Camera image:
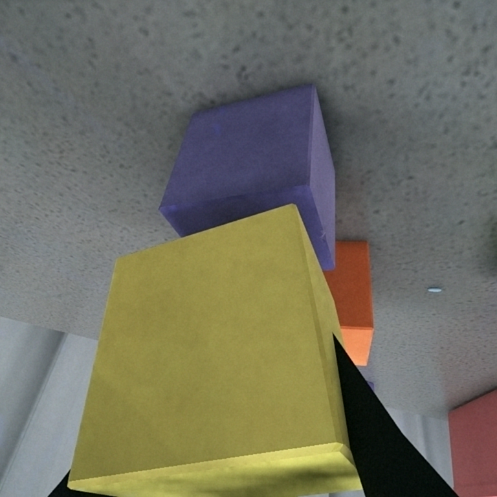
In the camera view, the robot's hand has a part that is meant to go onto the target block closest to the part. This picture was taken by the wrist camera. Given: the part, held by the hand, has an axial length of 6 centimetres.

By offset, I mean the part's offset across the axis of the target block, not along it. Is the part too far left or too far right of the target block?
left
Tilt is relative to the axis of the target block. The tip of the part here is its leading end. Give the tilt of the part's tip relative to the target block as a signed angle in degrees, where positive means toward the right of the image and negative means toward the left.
-10°
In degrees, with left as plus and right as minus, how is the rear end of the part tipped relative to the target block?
-10°
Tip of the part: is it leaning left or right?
Left.
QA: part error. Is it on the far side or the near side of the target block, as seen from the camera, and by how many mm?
Near side, 5.3 mm
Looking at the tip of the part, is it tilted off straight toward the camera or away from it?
Away
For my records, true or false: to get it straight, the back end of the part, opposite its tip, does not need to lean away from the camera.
False
